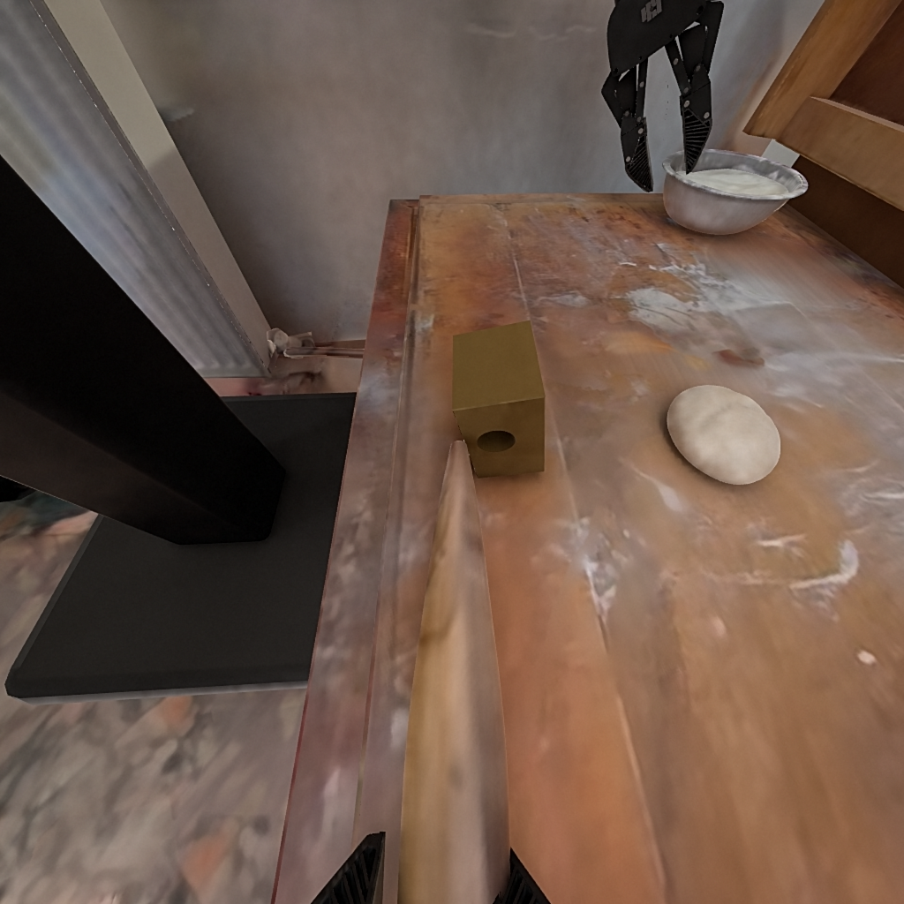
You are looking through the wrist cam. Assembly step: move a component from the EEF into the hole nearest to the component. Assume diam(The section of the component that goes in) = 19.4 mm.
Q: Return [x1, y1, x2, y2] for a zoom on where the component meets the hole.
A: [350, 420, 560, 630]
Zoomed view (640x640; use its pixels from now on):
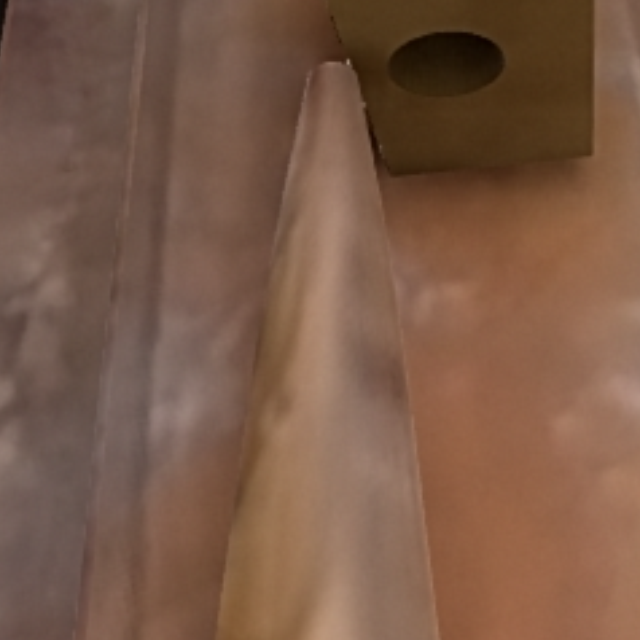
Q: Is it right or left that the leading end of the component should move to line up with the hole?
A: Right
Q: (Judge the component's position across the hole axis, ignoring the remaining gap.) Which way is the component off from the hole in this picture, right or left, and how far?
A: Left, 19.8 mm
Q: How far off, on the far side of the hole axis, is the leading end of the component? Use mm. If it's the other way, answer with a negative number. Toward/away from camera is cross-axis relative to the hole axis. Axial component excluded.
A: -2.7
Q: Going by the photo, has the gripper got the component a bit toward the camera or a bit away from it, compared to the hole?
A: A bit toward the camera, 2.7 mm.
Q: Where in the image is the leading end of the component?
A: (332,67)
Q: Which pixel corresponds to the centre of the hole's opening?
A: (445,66)
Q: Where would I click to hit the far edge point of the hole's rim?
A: (444,97)
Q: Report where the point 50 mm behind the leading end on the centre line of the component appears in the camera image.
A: (329,347)
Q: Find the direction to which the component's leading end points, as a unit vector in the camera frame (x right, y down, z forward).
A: [0.02, -0.84, 0.54]
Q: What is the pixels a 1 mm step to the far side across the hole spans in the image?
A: 3.2
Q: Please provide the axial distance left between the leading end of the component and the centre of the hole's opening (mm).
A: 1.1 mm
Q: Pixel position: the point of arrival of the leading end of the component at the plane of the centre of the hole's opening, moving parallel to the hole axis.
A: (332,62)
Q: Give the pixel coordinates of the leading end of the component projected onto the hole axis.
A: (446,71)
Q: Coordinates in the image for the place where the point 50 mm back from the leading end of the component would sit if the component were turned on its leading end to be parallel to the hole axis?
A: (333,348)
